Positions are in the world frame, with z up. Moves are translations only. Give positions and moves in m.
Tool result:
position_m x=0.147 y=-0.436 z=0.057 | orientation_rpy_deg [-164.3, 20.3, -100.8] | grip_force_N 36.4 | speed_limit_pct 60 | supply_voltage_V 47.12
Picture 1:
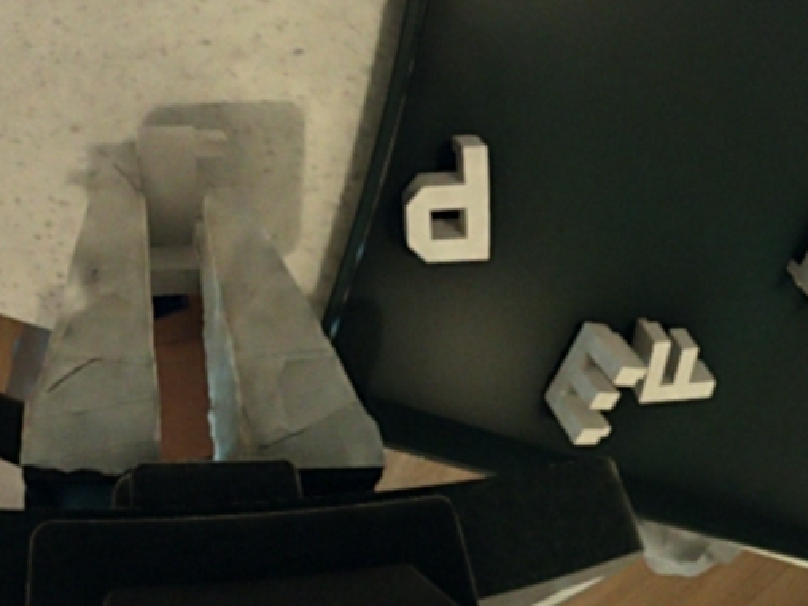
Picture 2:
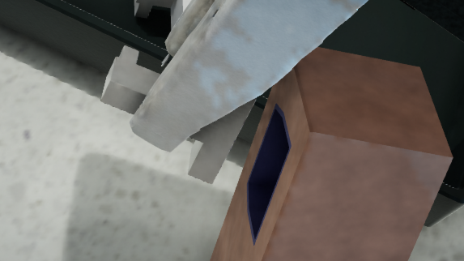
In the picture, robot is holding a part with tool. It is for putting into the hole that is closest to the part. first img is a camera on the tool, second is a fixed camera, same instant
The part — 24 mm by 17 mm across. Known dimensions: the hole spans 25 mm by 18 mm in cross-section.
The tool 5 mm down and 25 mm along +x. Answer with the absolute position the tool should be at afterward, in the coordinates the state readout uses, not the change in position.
x=0.172 y=-0.436 z=0.052
